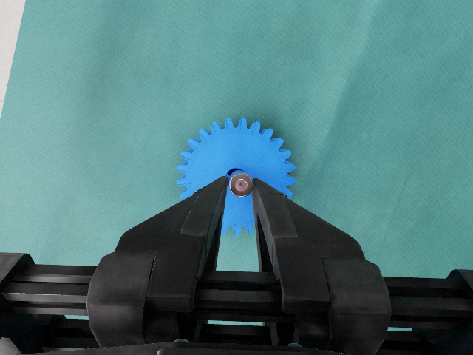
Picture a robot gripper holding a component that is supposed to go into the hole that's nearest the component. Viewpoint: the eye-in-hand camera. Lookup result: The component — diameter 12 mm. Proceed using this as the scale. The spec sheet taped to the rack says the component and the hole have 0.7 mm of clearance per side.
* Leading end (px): [238, 179]
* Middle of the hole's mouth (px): [236, 178]
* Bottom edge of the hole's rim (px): [236, 188]
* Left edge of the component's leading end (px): [229, 179]
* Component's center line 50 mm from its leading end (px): [241, 185]
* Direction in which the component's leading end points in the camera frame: [-0.01, -0.05, 1.00]
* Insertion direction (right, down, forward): [-0.01, -0.15, 0.99]
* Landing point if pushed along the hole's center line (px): [238, 178]

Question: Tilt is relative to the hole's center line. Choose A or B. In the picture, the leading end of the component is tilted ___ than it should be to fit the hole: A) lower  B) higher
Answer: A

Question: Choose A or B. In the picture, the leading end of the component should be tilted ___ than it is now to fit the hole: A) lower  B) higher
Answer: B
